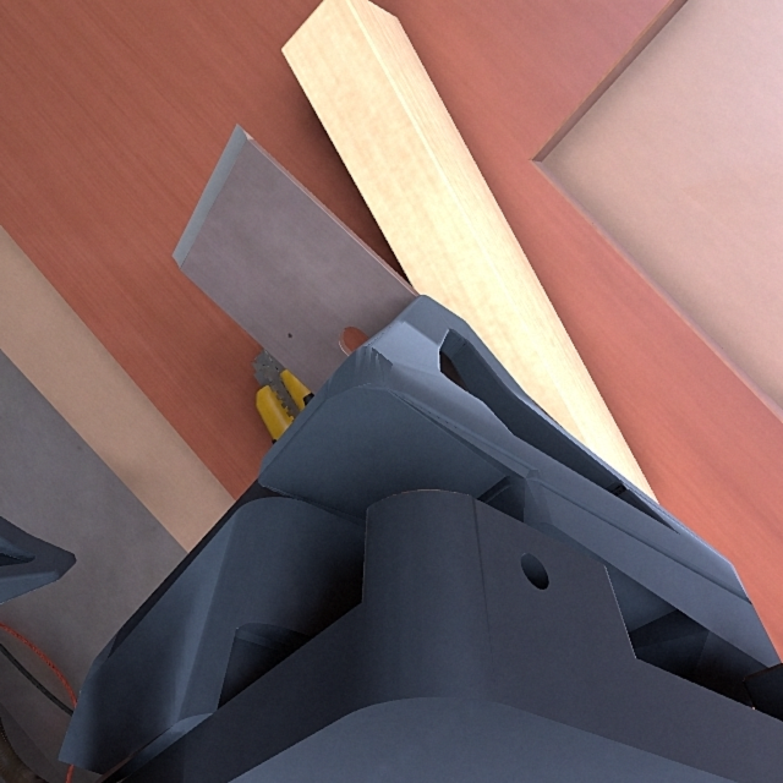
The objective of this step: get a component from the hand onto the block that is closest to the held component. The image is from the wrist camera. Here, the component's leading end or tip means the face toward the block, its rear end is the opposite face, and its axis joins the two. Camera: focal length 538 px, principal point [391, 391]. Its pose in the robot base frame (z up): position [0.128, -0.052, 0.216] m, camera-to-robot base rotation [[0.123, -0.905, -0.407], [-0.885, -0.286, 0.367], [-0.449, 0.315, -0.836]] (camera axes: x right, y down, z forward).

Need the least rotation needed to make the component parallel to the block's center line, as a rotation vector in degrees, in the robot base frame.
[-7, 3, 0]

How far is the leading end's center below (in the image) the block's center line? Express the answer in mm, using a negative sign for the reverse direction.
-5.5

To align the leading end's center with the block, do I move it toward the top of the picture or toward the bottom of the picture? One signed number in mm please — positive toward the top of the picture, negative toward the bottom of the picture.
-5.5

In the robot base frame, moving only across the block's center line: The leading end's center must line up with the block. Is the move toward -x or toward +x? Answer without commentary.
-x

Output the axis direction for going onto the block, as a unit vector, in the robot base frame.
[0.00, 0.00, -1.00]

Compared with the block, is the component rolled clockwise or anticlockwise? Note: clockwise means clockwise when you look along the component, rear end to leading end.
anticlockwise

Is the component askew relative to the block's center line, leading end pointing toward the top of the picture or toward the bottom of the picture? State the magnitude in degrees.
3.7° up

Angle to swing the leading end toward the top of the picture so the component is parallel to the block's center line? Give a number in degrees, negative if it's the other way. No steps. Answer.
-3.7

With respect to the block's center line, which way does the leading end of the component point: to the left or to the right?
left

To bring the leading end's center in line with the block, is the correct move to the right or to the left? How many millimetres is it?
13.1 mm right

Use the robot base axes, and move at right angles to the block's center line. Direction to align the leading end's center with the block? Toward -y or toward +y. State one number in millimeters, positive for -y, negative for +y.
+13.8

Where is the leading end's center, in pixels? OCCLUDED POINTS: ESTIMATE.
[433, 410]

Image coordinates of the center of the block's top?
[515, 393]

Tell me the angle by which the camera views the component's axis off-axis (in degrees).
30.4

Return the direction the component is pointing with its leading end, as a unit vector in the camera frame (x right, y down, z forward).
[0.35, -0.39, 0.85]

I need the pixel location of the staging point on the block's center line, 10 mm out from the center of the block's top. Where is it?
[506, 404]

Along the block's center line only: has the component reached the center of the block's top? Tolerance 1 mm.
no

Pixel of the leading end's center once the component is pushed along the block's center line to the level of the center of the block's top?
[476, 371]

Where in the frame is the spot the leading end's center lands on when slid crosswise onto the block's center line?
[479, 438]
